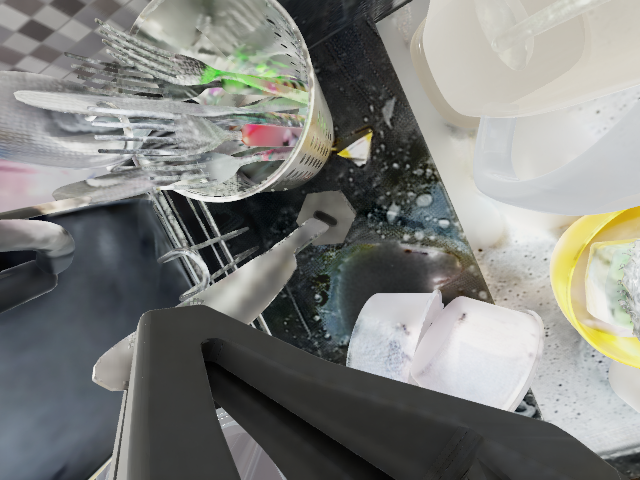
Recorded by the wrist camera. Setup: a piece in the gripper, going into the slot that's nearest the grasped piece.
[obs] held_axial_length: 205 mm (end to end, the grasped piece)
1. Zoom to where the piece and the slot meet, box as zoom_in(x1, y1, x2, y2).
zoom_in(280, 160, 380, 260)
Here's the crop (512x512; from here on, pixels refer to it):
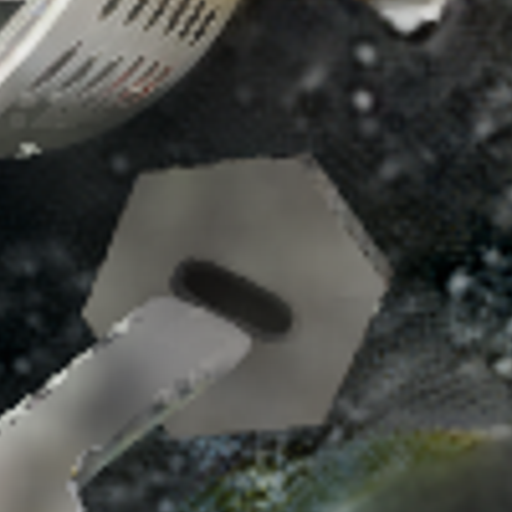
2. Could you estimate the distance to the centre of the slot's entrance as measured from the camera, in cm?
26.2 cm
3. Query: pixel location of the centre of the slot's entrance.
[231, 300]
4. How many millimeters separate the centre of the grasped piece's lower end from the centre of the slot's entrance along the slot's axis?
Can't tell exactly from nearly end-on: probably 4 to 31 mm. A look from the side would settle it.
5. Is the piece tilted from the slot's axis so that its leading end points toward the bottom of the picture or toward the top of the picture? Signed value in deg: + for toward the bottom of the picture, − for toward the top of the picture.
-1
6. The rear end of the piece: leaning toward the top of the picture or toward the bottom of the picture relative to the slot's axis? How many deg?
Down, 1 deg
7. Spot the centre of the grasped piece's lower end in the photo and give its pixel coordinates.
[208, 318]
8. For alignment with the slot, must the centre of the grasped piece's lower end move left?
No
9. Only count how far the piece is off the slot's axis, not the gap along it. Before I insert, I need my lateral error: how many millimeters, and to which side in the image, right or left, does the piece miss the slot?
1.5 mm, left
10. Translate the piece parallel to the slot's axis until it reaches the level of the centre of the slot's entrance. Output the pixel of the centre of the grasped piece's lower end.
[223, 306]
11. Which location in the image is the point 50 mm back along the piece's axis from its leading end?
[150, 369]
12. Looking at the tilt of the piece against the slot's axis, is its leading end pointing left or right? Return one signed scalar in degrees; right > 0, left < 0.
0
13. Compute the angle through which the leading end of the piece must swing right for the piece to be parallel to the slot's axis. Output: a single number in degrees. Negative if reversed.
0
